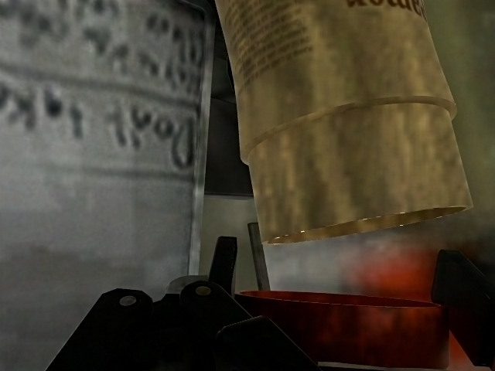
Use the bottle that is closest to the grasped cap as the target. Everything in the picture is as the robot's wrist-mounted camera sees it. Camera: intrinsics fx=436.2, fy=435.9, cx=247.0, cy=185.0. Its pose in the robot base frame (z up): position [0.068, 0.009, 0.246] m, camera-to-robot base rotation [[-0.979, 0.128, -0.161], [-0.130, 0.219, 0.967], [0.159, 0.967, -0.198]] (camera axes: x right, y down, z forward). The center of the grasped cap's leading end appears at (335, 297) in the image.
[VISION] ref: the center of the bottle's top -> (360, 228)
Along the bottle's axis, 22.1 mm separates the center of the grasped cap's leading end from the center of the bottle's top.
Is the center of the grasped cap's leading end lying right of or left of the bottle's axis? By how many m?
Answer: left, 0.013 m
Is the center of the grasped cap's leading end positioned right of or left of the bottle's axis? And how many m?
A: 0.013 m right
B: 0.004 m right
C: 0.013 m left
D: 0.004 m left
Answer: C
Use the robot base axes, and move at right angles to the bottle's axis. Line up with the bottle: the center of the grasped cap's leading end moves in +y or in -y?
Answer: -y
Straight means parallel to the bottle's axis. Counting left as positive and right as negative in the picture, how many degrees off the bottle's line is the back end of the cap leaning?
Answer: 12°
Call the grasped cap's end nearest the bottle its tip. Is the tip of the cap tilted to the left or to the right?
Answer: The tip is tilted to the right.
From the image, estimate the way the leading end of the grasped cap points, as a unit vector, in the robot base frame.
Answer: [-0.21, -0.04, -0.98]
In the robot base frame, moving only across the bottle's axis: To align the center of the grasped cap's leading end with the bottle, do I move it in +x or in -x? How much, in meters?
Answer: -x, 0.008 m
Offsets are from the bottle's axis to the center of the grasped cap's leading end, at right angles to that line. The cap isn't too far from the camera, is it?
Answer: Yes, it is.
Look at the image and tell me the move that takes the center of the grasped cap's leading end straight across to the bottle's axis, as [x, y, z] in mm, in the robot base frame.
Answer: [-7.6, -17.4, 0.0]
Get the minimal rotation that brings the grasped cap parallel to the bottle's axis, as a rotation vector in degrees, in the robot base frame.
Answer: [2, -12, 0]
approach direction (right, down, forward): [-0.16, -0.97, 0.20]
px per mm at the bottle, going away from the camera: 0.2
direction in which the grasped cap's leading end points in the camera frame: [0.05, -0.98, 0.19]
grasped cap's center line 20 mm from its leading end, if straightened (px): (346, 355)
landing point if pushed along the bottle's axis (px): (323, 236)
